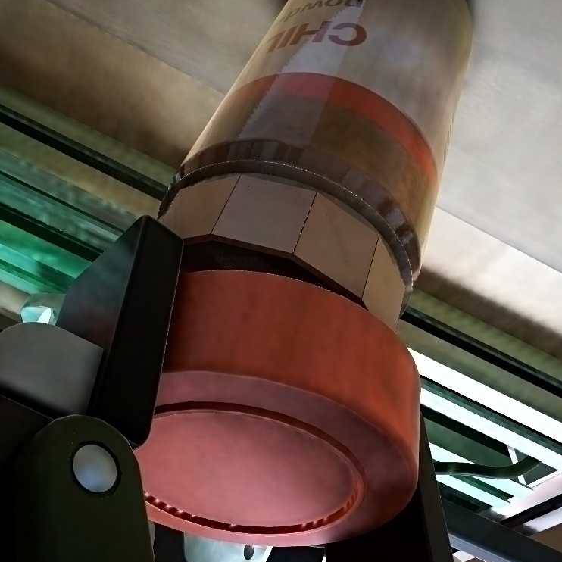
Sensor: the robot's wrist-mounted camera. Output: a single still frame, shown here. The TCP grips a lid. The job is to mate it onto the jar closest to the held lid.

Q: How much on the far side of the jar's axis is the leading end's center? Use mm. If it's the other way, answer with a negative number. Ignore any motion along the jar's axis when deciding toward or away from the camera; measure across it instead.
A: 1.6

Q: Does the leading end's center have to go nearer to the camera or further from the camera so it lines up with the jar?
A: Nearer

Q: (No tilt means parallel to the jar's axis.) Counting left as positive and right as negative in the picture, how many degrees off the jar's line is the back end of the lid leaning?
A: -8°

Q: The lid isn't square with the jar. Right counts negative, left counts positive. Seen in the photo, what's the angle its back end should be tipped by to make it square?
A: 8°

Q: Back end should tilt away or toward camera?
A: away
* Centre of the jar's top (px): (252, 335)
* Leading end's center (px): (254, 384)
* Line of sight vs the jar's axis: 58°
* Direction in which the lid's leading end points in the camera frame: [0.11, -0.71, 0.70]
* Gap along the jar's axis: 8.2 mm
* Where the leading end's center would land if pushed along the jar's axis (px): (268, 346)
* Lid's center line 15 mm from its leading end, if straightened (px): (225, 462)
